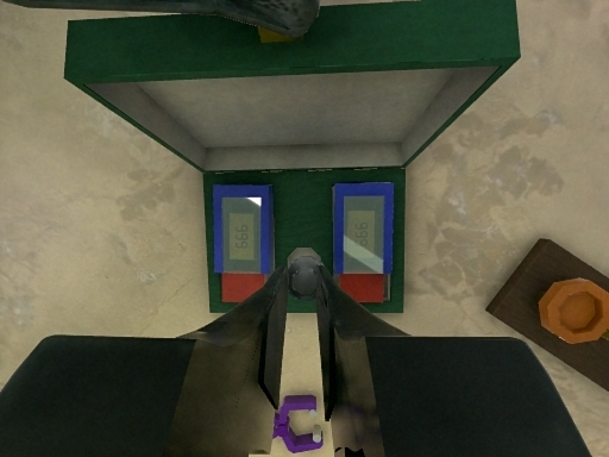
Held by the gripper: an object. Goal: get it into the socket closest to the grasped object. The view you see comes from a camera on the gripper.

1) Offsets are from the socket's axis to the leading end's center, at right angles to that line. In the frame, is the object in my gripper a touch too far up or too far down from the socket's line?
up
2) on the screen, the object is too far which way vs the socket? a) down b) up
b
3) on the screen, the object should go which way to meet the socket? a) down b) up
a
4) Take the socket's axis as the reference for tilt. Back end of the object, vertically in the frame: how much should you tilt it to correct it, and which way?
9°, down
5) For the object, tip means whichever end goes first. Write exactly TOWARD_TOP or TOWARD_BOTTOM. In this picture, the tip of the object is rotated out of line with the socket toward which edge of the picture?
TOWARD_BOTTOM
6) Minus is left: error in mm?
5.1 mm
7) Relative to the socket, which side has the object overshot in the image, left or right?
Right
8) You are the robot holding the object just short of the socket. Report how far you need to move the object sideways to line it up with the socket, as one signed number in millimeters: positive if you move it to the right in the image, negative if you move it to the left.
-5.1 mm
